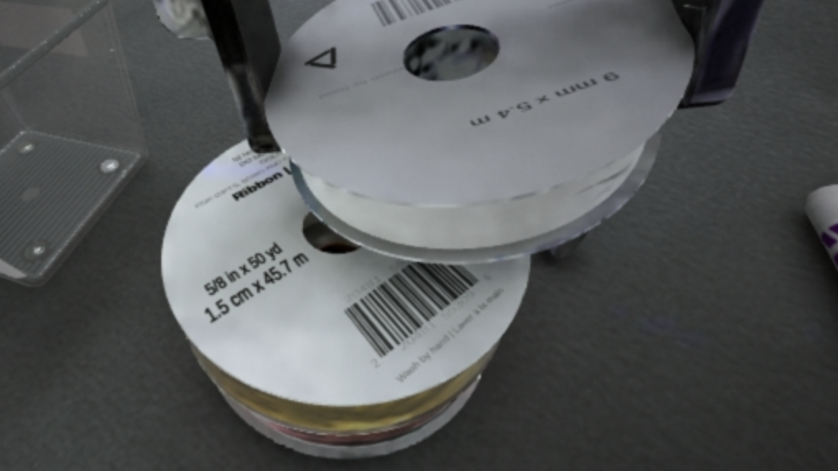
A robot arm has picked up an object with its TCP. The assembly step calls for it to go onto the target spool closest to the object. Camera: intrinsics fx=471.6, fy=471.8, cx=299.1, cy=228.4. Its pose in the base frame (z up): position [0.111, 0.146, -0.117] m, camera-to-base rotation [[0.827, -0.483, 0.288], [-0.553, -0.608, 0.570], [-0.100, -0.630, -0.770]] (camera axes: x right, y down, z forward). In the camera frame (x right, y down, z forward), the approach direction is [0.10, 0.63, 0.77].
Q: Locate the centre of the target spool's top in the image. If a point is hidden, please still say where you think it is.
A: [338, 222]
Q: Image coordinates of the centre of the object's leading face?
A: [452, 120]
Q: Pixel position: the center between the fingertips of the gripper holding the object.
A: [453, 147]
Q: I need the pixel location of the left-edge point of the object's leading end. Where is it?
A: [292, 136]
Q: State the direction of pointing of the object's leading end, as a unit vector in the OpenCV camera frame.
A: [0.27, 0.59, 0.76]
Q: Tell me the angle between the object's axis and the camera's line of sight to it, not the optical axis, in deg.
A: 48.8 deg
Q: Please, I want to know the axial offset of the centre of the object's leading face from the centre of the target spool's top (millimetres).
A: 25.4 mm
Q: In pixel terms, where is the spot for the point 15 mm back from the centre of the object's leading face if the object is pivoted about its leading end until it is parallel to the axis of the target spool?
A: [463, 64]
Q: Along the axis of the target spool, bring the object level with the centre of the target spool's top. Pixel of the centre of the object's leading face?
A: [439, 192]
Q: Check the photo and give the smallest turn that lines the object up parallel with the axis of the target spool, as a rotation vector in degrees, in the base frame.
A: [5, 9, 0]
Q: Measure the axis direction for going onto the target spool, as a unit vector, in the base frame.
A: [0.00, 0.00, -1.00]
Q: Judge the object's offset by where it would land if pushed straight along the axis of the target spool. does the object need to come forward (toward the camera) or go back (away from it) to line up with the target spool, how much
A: forward, 13.5 mm
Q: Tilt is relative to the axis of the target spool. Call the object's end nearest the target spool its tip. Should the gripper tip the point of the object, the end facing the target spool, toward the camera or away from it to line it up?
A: Toward the camera
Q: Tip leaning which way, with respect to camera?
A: Away from the camera.
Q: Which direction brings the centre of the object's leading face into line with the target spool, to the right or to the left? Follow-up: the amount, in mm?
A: left, 27.2 mm
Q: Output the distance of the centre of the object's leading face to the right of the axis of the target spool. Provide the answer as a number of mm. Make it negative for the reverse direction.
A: +27.2
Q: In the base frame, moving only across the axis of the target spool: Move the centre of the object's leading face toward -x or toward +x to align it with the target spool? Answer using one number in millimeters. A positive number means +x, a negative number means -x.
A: -29.0
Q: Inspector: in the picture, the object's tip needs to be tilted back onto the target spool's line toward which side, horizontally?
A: Left
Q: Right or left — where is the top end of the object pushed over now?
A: It is pushed over to the left.
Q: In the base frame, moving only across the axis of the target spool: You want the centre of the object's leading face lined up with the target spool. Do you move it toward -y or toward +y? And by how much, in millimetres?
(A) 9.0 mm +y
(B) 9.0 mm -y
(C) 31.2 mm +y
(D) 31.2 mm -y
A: A
